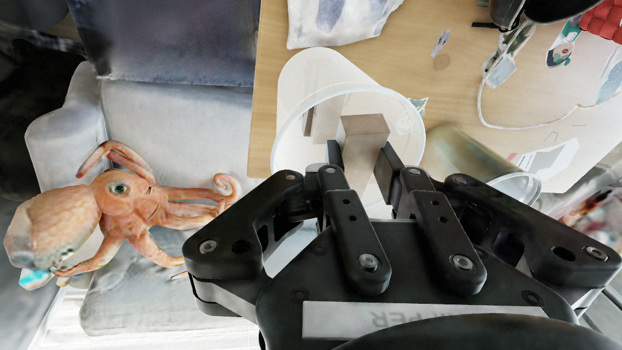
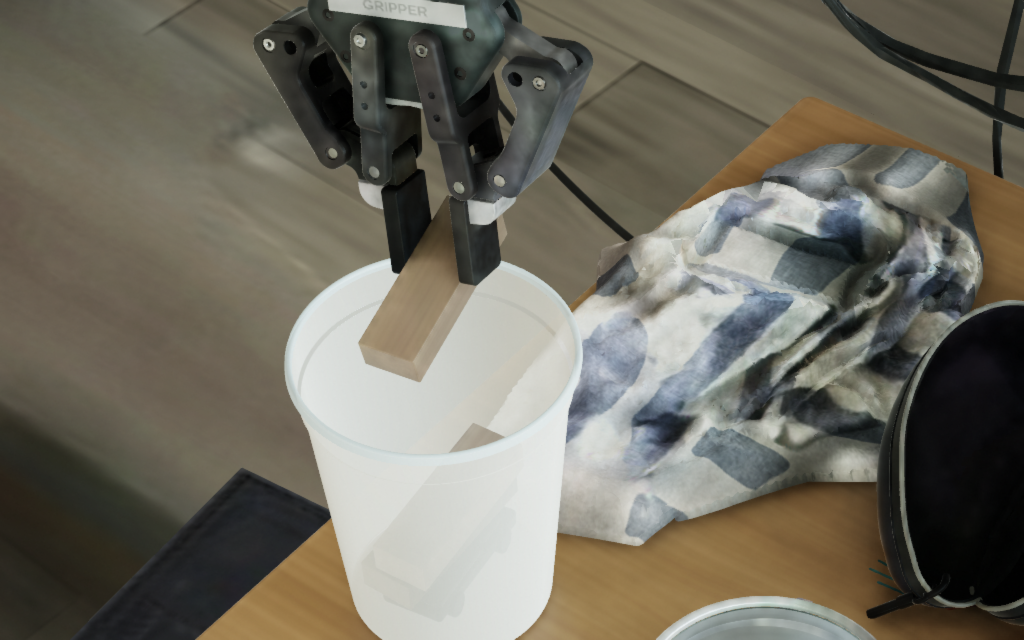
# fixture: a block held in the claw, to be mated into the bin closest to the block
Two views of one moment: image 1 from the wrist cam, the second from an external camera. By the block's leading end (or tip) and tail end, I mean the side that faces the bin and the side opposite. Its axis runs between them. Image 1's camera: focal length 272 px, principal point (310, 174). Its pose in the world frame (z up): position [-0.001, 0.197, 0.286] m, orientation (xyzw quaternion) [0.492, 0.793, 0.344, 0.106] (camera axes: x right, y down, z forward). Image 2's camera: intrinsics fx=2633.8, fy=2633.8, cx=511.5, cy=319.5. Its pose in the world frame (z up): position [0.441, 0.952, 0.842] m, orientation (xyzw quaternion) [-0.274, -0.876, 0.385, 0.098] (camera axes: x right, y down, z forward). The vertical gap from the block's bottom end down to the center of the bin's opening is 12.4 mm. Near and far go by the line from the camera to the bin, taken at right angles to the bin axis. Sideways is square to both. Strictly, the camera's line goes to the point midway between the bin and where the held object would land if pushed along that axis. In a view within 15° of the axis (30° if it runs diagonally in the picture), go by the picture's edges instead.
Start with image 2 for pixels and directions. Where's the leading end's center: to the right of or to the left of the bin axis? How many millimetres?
Right, 3.2 mm
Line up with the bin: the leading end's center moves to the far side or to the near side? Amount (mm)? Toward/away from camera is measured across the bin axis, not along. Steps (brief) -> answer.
Image 2: leading end at (437, 298), bin at (433, 351)
Image 1: leading end at (349, 156), bin at (349, 163)
Let g be the gap along the axis, d the offset away from image 2's camera, and s the offset to the right in image 2
s ≈ 3.2 mm
In image 2 it looks 20.4 mm out along the axis: 0.72 g + 0.69 d = 20.4
In image 1 it looks -4.0 mm out along the axis: 0.68 g - 0.73 d - 0.09 s = -4.0
Solving: g = 12.4 mm, d = 16.6 mm
Answer: Near side, 16.6 mm
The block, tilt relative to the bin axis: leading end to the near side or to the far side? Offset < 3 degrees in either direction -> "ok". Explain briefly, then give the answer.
Leading end at (437, 298)
10 mm back along its center line: (432, 283)
If it were straight, that would be at (435, 279)
The difference has a component of 3.5 px to the near side
At about 1.74 px/mm, that's 3.5 / 1.74 = 2.0 mm
Its tail end leans asin(2.0 / 10) = 12° that way, so its leading end points to the far side
Answer: Far side
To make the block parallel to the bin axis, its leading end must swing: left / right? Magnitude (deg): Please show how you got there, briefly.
Leading end at (437, 298)
10 mm back along its center line: (432, 283)
If it were straight, that would be at (435, 279)
The difference has a component of 3.4 px left
At about 2.59 px/mm, that's 3.4 / 2.59 = 1.3 mm
Its tail end leans asin(1.3 / 10) = 7° that way, so its leading end points right
Answer: Left, 7 degrees
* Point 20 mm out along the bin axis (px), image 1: (357, 181)
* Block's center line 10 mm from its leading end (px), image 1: (352, 168)
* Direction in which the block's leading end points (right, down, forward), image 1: [-0.16, -0.81, 0.56]
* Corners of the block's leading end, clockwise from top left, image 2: (453, 216), (508, 233), (420, 383), (364, 364)
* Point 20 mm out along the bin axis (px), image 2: (430, 313)
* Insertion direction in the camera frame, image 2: [0.04, 0.73, 0.68]
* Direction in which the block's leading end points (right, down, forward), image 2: [0.15, 0.56, 0.82]
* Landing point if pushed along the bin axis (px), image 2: (439, 321)
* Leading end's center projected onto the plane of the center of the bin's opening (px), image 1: (344, 146)
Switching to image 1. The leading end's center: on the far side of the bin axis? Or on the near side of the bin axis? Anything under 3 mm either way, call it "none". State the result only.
Near side
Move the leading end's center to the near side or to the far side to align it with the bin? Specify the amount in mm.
Far side, 16.8 mm
